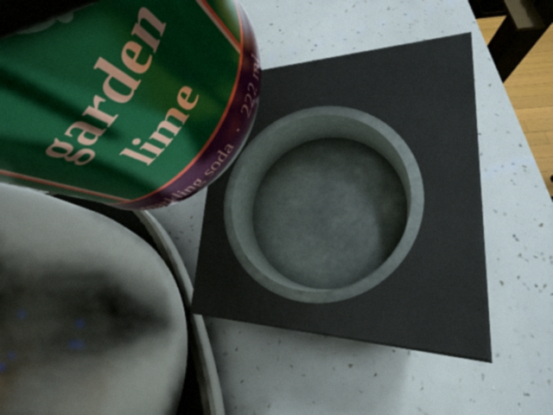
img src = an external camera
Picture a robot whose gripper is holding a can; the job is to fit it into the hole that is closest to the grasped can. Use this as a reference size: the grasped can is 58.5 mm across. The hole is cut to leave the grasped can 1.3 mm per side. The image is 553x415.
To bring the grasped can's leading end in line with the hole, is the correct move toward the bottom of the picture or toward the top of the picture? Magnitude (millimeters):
18 mm down

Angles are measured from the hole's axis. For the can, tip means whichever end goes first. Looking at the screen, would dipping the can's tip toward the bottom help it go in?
Yes

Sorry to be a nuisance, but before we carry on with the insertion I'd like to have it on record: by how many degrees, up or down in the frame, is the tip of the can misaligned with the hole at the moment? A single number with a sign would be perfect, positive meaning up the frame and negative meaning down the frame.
+5°

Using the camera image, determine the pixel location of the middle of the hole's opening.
(311, 197)

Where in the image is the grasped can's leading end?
(175, 108)

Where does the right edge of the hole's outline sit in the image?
(410, 188)

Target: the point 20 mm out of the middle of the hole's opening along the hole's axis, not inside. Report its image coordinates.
(294, 179)

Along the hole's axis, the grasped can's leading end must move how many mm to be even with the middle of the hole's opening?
37 mm

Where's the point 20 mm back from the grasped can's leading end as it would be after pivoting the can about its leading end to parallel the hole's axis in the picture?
(111, 57)

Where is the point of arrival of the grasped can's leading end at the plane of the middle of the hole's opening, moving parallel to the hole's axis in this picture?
(238, 158)

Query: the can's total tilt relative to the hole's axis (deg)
5
